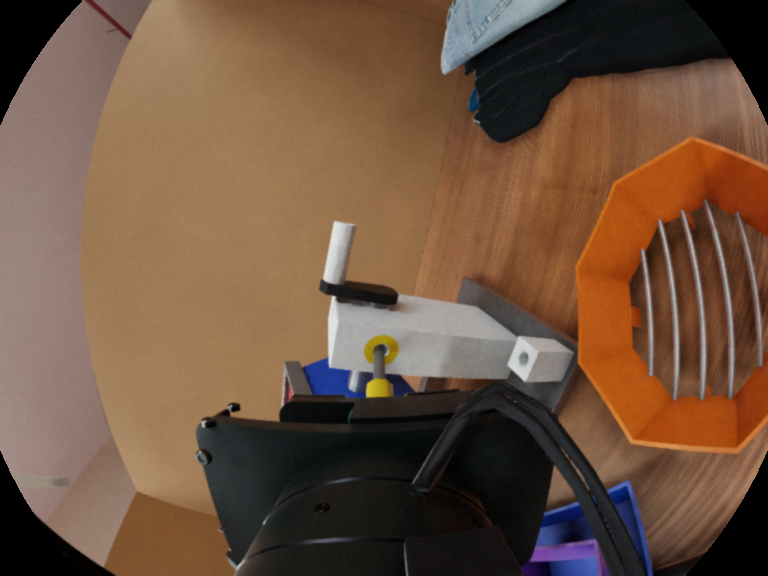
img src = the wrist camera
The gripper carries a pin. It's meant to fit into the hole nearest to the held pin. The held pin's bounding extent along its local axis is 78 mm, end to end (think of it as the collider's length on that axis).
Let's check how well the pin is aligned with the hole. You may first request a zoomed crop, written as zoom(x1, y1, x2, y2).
zoom(320, 310, 420, 410)
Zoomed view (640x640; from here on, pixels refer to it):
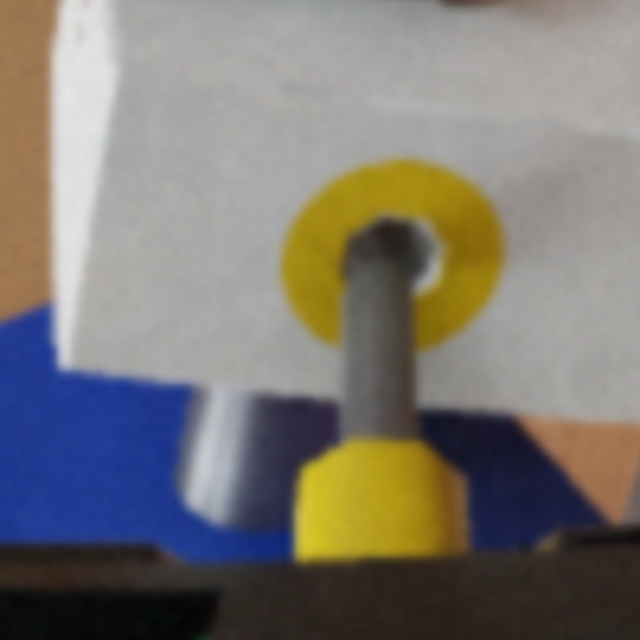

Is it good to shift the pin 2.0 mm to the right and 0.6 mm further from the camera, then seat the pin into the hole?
No. Swing the pin's rear end 11.6° to the right and 6.5° nearer to the camera, pivoting on its leading end. Then make that move, and push it straight in.

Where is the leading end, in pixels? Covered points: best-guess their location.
(377, 268)

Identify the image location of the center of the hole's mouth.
(393, 261)

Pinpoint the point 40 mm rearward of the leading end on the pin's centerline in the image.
(380, 523)

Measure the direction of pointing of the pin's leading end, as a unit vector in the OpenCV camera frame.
[-0.02, -0.44, 0.90]

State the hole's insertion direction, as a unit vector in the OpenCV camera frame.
[-0.18, -0.28, 0.94]

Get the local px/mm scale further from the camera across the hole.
7.5

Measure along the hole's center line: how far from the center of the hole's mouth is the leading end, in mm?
1.2 mm

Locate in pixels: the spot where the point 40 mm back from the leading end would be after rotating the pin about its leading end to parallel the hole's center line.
(448, 468)

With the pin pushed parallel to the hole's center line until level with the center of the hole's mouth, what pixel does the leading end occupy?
(375, 263)
